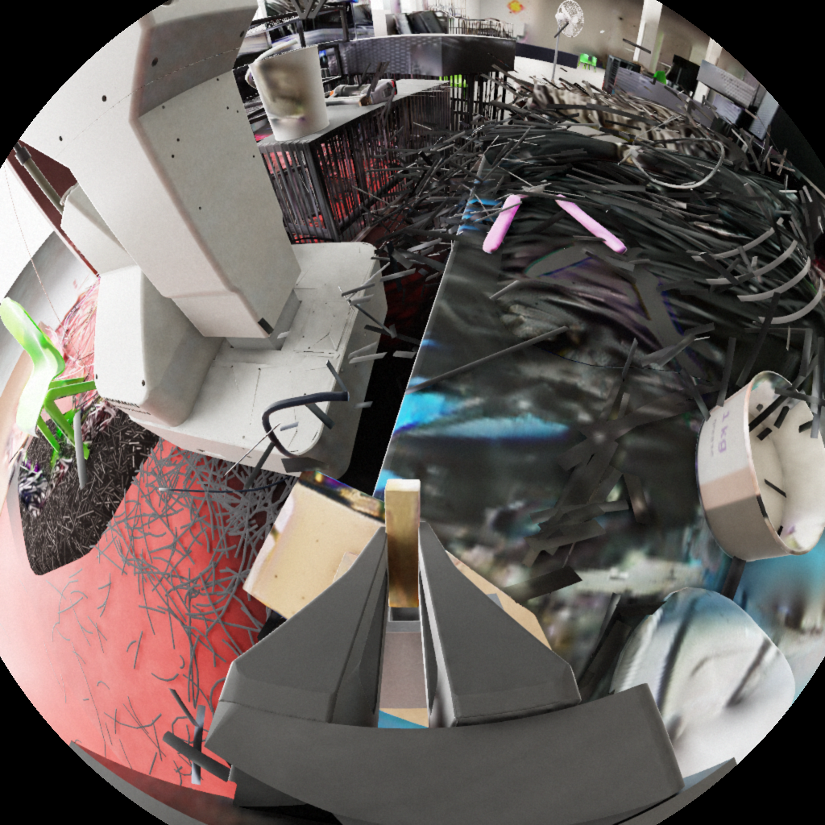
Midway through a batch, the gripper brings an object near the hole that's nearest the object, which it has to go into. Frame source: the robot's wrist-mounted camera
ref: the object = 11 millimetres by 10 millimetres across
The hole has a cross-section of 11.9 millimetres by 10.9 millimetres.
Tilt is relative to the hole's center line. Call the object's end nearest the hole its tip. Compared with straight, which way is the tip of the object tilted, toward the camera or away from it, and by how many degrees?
Away from the camera, 6°
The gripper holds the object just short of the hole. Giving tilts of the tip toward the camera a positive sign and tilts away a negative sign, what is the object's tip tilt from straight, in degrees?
-6°
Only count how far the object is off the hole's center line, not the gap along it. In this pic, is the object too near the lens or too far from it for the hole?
Too near
